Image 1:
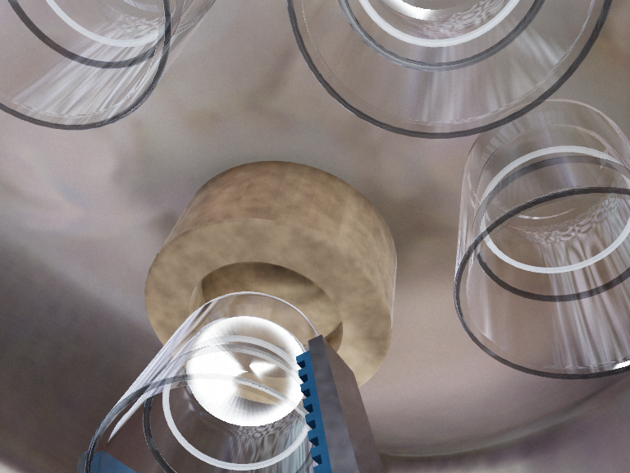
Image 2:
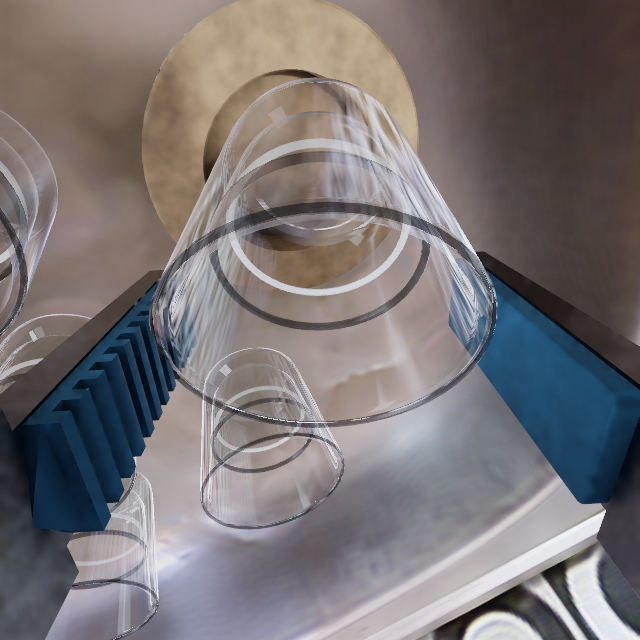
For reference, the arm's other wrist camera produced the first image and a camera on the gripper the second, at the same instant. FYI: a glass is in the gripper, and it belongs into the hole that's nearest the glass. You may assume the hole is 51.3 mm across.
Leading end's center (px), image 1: (250, 359)
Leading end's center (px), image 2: (316, 171)
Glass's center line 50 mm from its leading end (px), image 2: (322, 306)
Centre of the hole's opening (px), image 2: (293, 170)
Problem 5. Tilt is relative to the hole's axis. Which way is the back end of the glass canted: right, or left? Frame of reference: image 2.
It's canted left.
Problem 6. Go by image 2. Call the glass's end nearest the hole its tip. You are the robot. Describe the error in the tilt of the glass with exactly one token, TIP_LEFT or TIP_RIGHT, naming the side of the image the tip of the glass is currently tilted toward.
TIP_RIGHT
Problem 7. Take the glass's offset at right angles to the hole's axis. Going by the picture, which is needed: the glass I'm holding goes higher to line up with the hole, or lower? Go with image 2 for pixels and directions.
lower
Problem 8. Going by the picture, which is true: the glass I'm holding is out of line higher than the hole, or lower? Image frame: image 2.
higher
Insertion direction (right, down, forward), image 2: [-0.29, -0.54, 0.79]
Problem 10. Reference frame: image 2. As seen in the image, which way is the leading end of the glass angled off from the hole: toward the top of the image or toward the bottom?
top
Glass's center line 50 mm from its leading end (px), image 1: (222, 460)
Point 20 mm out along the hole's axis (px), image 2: (311, 190)
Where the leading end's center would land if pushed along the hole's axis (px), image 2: (304, 161)
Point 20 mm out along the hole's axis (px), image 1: (250, 369)
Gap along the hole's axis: 12.5 mm
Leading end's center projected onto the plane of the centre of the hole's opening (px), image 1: (260, 331)
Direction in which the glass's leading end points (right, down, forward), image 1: [0.03, -0.28, 0.96]
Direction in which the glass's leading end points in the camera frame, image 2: [-0.03, -0.75, 0.66]
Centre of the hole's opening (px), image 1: (265, 323)
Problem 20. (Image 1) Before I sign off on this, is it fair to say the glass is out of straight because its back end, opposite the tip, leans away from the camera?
No
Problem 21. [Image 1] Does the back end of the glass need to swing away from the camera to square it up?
Yes
